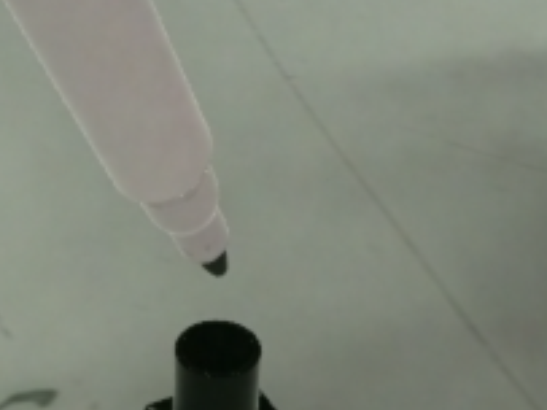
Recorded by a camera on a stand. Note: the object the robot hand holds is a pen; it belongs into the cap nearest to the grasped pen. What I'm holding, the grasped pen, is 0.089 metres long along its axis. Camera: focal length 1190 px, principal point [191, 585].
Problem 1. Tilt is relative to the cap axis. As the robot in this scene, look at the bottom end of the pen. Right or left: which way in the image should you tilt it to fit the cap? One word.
left
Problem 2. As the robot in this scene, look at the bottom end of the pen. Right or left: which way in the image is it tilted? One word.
right
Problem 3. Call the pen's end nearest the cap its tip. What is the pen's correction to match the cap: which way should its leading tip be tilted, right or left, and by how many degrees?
Left, 17 degrees
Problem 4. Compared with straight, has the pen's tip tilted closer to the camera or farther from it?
Farther from the camera.
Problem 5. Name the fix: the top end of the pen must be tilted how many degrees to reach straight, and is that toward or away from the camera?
21 degrees away from the camera
